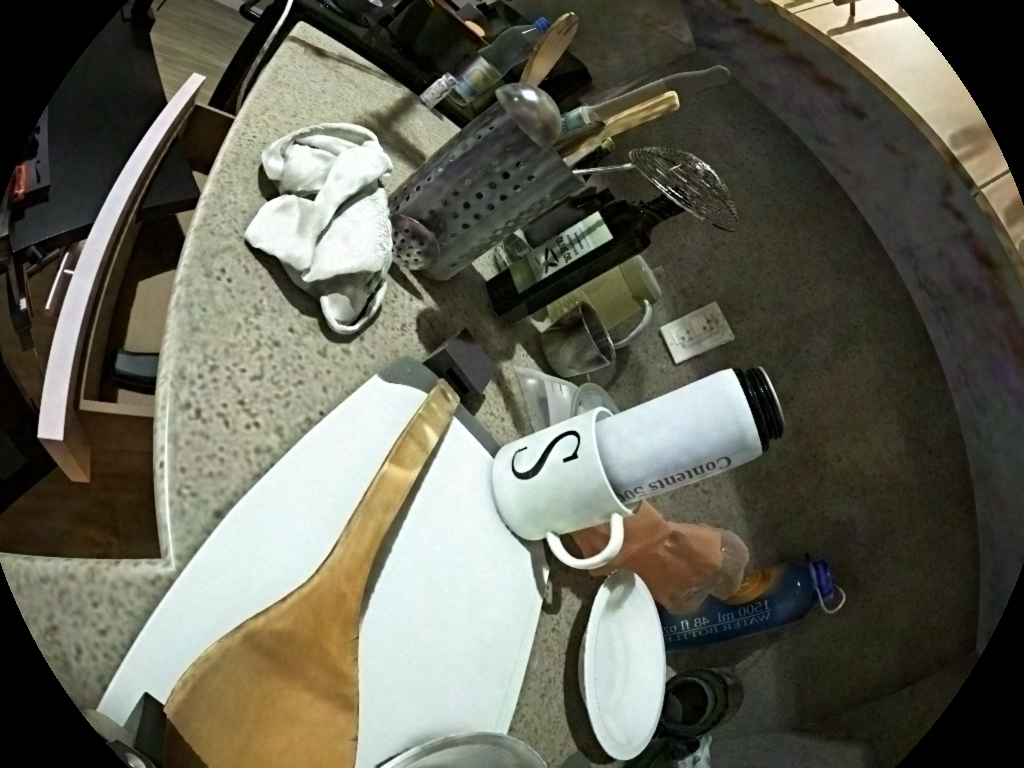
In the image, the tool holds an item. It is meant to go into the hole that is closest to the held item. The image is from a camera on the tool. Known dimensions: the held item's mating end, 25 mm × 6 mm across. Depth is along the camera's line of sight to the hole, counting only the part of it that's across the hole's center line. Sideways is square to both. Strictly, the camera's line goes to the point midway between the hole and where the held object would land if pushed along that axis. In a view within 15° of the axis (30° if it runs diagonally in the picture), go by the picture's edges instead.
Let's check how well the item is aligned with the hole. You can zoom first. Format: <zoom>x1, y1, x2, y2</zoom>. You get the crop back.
<zoom>350, 330, 470, 450</zoom>
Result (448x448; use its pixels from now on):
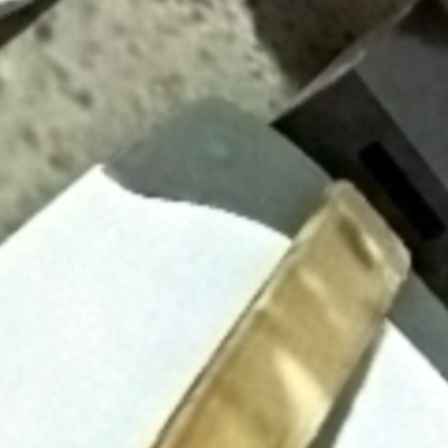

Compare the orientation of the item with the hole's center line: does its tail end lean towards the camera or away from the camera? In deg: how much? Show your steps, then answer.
Leading end at (371, 221)
50 mm back along its center line: (312, 321)
If it were straight, that would be at (268, 353)
The difference has a component of 45.8 px towards the camera
At about 3.65 px/mm, that's 45.8 / 3.65 = 12.5 mm
Its tail end leans asin(12.5 / 50) = 14° that way, so its leading end points away from the camera
So: towards, 14°

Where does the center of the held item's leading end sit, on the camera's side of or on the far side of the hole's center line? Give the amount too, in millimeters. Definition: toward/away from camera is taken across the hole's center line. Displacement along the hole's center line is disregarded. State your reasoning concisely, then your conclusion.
Leading end at (371, 221), hole at (402, 192)
Gap along the axis ≈ 12.8 mm
Pushed straight in, it lands at (393, 193)
Its miss has a component of 6.2 px away from the camera
Scale that way ≈ 3.46 px/mm
Offset = 6.2 / 3.46 = 1.8 mm
So: far side, 1.8 mm
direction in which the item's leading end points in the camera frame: [0.07, -0.36, 0.93]
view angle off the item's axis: 26°
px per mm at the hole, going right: 4.4
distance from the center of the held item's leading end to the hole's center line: 2.2 mm
